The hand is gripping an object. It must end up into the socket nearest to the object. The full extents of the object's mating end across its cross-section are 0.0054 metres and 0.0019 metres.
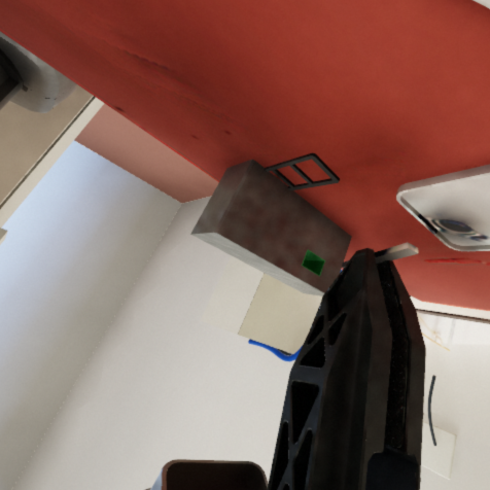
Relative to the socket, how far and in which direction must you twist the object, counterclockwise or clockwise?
Twist it 9° clockwise.

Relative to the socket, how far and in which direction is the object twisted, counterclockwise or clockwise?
It's twisted 9° counterclockwise.

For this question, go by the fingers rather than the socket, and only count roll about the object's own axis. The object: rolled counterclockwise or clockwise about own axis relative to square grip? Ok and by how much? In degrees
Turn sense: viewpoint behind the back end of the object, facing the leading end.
6° counterclockwise

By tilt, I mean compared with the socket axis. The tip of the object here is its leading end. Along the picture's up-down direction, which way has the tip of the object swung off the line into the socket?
Downward

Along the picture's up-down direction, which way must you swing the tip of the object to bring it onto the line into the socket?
Upward

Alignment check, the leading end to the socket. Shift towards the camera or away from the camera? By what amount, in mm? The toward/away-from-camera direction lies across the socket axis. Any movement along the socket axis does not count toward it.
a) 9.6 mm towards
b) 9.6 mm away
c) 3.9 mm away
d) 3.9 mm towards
d

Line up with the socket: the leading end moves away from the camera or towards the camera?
Towards

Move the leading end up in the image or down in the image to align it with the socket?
Up

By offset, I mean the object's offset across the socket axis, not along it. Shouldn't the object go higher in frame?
Yes

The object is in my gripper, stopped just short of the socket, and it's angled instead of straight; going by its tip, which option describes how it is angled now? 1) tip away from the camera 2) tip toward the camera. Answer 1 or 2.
1

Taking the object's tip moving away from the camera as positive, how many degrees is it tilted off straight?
3°
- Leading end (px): (344,267)
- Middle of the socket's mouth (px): (313,263)
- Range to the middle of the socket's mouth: 12.8 cm
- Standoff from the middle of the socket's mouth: 13.0 mm
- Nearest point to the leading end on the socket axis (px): (337,264)
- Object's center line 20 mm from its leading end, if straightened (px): (389,270)
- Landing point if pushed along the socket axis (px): (320,266)
